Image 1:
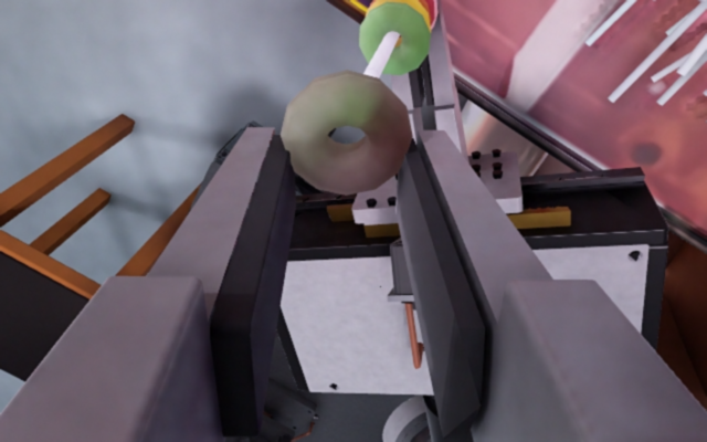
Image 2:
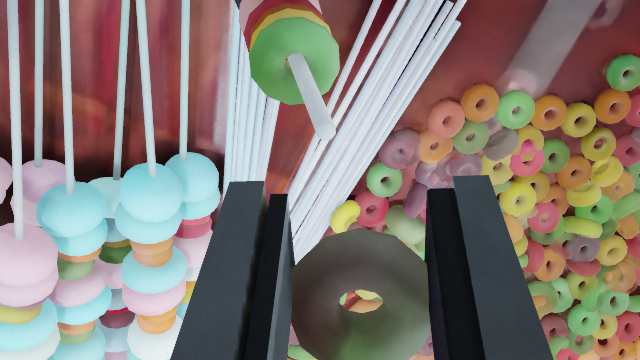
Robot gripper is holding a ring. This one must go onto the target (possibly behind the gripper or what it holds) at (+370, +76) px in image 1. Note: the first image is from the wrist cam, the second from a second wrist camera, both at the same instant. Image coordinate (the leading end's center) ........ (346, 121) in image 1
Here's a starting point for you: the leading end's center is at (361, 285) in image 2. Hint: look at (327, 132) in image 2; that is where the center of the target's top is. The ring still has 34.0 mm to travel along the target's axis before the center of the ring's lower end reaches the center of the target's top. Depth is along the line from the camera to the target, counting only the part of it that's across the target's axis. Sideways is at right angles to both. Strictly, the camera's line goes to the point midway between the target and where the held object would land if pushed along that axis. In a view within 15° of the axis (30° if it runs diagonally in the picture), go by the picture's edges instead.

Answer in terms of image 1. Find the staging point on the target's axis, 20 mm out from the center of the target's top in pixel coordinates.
(349, 113)
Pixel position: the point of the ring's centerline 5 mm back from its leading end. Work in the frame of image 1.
(346, 140)
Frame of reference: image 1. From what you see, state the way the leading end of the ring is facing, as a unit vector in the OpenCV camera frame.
[-0.02, -0.67, 0.75]
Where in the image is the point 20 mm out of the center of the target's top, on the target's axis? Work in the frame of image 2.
(355, 194)
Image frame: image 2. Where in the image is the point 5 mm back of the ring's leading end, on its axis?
(361, 306)
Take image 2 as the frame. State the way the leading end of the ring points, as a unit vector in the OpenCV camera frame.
[0.05, -0.37, 0.93]
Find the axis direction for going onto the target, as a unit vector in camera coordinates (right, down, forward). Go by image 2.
[-0.18, -0.49, 0.85]
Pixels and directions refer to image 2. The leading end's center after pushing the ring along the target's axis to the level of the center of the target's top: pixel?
(313, 159)
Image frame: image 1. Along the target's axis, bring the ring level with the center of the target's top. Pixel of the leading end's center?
(384, 55)
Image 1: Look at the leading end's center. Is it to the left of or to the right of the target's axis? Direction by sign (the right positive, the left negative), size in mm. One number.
0.3
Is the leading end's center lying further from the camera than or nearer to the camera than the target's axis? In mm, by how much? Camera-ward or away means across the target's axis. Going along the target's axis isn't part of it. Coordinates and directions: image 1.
Nearer, 5.2 mm
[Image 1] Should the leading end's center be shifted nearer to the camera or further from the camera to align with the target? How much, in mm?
Further, 5.2 mm
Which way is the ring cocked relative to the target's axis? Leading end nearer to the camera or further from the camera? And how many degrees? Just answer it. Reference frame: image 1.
Nearer, 1.6 degrees
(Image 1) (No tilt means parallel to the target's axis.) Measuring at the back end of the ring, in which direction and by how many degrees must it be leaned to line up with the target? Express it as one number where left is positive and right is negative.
+15.5°
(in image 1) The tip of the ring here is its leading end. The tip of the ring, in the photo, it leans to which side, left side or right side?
left
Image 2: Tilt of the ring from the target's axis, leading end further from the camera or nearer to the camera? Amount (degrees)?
Further, 12.0 degrees
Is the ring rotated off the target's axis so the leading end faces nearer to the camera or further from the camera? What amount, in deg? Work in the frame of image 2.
Further, 12.0 degrees
